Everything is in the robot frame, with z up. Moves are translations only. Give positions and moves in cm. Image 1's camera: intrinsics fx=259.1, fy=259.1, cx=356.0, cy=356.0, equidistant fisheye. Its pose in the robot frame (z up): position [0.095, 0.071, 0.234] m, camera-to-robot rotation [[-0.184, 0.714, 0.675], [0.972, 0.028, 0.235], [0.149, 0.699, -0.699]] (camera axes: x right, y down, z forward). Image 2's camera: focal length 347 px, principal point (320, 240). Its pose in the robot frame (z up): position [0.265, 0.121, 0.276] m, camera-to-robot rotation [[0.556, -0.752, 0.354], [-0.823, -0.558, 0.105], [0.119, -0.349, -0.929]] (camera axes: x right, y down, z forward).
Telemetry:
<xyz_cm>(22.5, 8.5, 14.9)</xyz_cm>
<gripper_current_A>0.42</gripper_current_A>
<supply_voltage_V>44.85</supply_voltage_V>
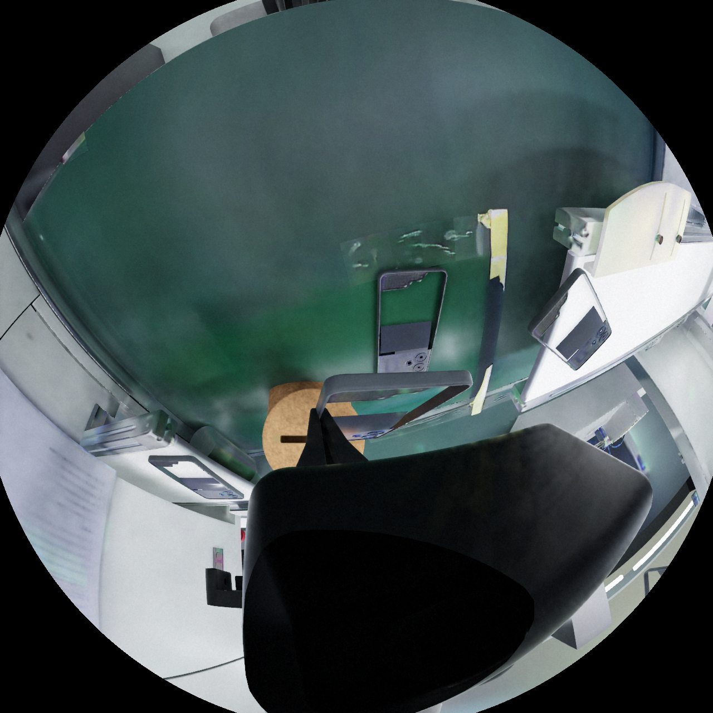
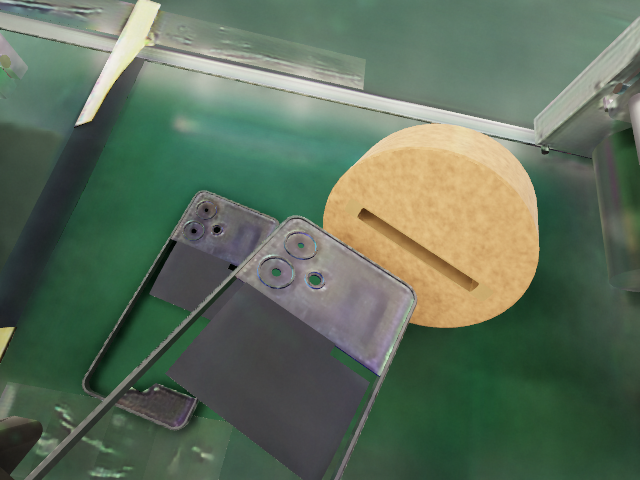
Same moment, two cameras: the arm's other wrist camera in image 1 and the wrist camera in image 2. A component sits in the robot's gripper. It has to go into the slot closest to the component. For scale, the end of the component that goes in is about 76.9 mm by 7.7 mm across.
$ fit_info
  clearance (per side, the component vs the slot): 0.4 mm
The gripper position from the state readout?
(22.5, 8.5, 14.9)
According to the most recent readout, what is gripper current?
0.42 A
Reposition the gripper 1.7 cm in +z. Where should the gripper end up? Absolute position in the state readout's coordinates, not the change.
(22.5, 8.5, 16.6)
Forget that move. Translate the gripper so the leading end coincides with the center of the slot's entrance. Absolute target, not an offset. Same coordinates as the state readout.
(25.4, 5.7, 13.4)
